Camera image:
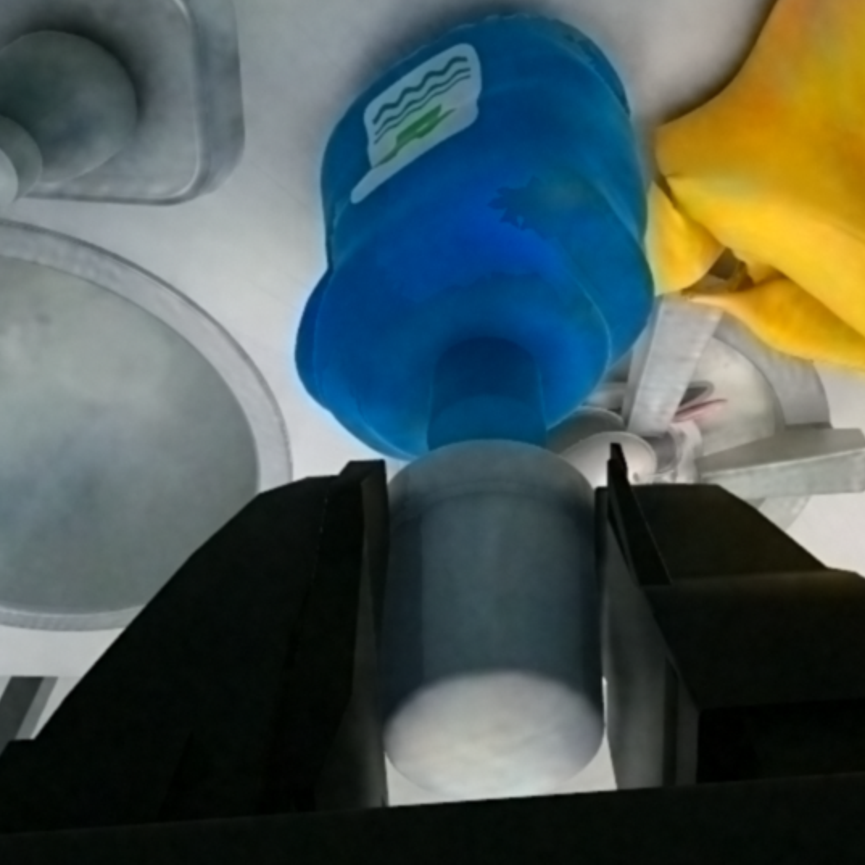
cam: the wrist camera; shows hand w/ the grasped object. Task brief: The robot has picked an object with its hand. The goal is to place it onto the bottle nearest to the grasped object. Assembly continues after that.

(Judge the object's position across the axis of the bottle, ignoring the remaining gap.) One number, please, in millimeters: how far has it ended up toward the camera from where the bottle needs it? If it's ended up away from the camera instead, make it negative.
+2.7 mm
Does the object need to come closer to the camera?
No.
